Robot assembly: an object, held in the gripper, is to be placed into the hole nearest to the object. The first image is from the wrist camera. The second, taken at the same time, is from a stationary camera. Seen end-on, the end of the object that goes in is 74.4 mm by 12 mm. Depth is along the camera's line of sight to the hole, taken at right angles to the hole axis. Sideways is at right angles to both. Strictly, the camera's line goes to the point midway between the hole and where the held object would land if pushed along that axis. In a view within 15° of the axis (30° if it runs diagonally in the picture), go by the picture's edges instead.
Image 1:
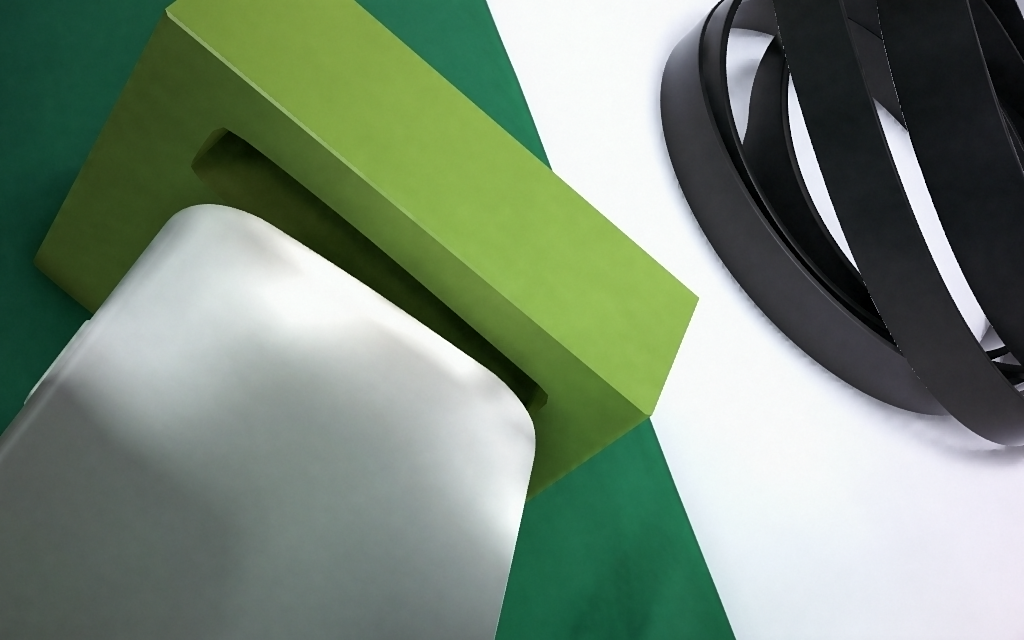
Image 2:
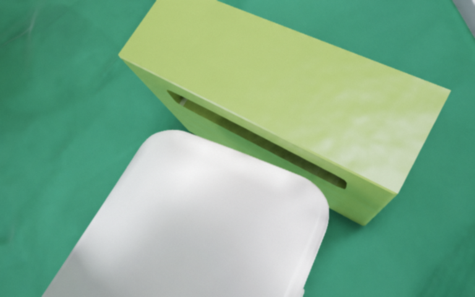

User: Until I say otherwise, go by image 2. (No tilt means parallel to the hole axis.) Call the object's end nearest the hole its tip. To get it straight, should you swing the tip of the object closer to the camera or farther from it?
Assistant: closer

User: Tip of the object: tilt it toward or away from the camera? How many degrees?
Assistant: Toward, 12.3°

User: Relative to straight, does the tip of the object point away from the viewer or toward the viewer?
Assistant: away

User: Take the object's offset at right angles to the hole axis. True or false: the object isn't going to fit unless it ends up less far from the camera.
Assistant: False

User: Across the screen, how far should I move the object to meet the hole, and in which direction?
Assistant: 1.2 mm to the left

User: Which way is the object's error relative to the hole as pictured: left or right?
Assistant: Right

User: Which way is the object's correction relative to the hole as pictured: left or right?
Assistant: Left

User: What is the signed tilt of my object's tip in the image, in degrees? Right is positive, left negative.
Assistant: -3.1°

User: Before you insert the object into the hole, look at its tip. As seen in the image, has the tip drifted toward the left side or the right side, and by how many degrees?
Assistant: The left side, 3.1 degrees

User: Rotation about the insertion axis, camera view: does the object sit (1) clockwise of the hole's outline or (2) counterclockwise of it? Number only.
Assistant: 2
